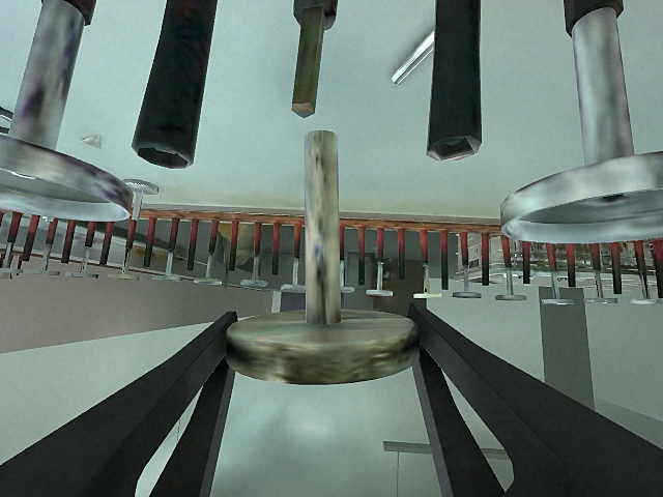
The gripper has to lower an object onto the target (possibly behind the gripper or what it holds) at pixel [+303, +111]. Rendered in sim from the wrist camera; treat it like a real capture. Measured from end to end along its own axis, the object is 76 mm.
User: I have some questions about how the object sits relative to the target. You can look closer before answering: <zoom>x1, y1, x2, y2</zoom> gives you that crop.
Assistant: <zoom>250, 70, 390, 210</zoom>
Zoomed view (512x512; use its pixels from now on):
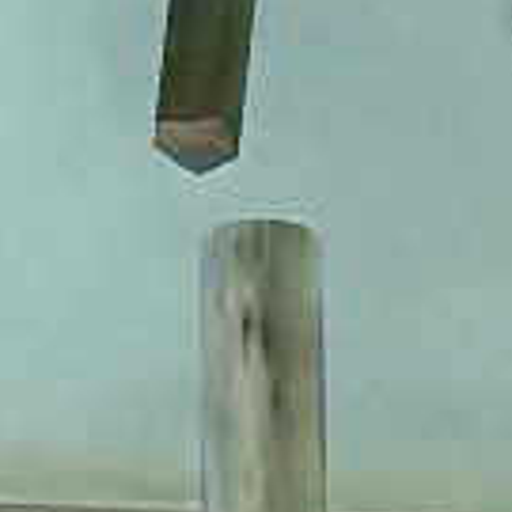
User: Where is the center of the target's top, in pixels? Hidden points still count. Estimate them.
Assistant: [196, 149]
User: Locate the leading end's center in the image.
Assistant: [260, 246]
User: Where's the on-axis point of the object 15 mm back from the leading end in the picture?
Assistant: [262, 393]
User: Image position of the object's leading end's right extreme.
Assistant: [322, 248]
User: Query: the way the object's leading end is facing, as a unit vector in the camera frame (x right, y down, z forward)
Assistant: [-0.02, -1.00, 0.06]
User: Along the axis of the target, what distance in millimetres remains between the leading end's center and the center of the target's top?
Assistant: 5.7 mm
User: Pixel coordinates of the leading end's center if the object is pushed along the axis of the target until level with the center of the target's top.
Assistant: [264, 194]
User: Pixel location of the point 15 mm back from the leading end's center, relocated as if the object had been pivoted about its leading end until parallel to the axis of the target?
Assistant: [251, 387]
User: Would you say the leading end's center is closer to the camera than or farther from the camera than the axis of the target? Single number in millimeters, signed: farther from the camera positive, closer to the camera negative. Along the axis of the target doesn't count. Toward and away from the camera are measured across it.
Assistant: 6.1
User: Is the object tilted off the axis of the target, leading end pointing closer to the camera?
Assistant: Yes
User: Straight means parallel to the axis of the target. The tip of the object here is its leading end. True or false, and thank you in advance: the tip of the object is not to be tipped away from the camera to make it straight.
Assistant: False
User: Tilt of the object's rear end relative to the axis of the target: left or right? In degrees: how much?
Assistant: 5° right
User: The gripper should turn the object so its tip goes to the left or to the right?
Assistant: So the tip goes to the right.
